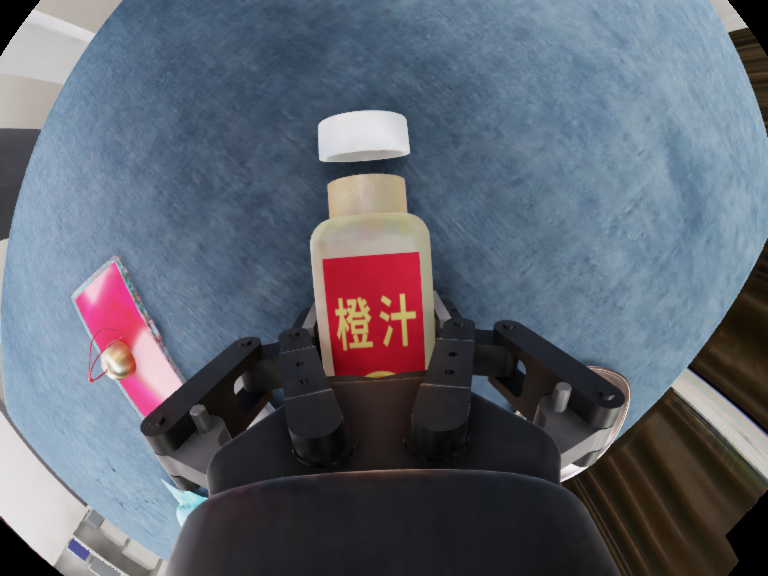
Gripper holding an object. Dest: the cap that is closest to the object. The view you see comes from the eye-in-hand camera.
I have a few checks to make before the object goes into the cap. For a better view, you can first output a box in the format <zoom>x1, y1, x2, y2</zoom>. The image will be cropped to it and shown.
<zoom>180, 80, 530, 430</zoom>
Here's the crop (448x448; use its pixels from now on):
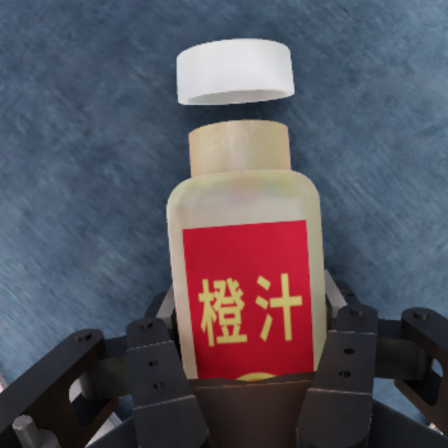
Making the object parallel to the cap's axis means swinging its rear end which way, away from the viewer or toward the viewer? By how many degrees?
away, 11 deg
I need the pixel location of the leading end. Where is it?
[238, 132]
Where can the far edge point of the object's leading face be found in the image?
[239, 142]
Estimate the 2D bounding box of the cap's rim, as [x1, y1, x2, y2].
[184, 89, 288, 104]
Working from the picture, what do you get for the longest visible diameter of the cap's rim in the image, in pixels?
104 px
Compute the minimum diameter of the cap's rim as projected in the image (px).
12 px
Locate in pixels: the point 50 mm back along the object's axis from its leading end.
[248, 272]
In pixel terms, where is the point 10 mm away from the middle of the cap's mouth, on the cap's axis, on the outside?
[238, 125]
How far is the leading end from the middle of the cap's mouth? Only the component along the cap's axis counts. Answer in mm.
12.1 mm
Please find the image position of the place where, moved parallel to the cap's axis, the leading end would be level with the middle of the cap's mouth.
[235, 99]
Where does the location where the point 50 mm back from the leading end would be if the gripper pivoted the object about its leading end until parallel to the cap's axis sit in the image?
[249, 266]
